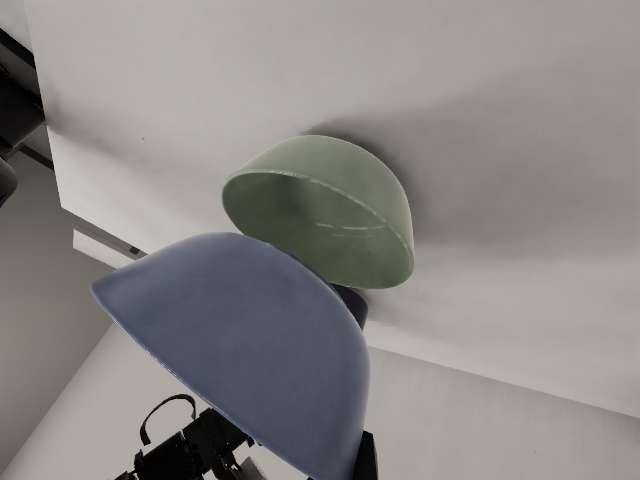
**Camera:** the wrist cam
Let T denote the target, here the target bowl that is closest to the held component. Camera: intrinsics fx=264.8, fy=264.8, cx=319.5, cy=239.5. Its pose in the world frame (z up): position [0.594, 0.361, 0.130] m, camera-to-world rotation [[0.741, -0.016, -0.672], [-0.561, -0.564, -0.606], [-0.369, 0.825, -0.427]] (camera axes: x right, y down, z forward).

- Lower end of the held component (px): x=296, y=284

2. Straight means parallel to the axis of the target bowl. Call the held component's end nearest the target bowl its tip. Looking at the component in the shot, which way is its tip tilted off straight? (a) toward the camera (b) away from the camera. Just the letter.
b

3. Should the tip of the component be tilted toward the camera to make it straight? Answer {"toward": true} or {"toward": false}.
{"toward": true}
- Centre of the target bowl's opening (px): x=311, y=244

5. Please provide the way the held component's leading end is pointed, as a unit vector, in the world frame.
[0.10, -0.20, -0.97]

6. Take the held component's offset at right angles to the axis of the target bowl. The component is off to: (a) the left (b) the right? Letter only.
b

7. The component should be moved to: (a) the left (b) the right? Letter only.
a
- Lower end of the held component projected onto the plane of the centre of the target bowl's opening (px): x=318, y=234

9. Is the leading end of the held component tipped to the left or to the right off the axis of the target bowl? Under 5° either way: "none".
Right

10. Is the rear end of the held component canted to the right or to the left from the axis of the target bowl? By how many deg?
12.6° left

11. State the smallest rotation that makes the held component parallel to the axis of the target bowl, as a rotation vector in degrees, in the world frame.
[12, 6, 0]
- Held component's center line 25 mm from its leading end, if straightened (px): x=276, y=327

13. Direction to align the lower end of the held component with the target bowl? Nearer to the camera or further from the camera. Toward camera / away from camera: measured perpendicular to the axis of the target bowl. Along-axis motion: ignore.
Further

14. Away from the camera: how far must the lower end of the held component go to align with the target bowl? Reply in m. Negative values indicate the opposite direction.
0.0175
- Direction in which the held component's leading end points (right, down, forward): [0.55, -0.69, 0.47]
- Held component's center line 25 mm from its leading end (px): x=267, y=321

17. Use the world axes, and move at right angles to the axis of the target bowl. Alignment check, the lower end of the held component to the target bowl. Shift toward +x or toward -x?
-x
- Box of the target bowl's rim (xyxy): [223, 173, 410, 288]

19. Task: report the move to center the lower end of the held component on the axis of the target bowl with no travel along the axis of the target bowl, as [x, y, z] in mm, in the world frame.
[-14.4, -10.1, 0.0]
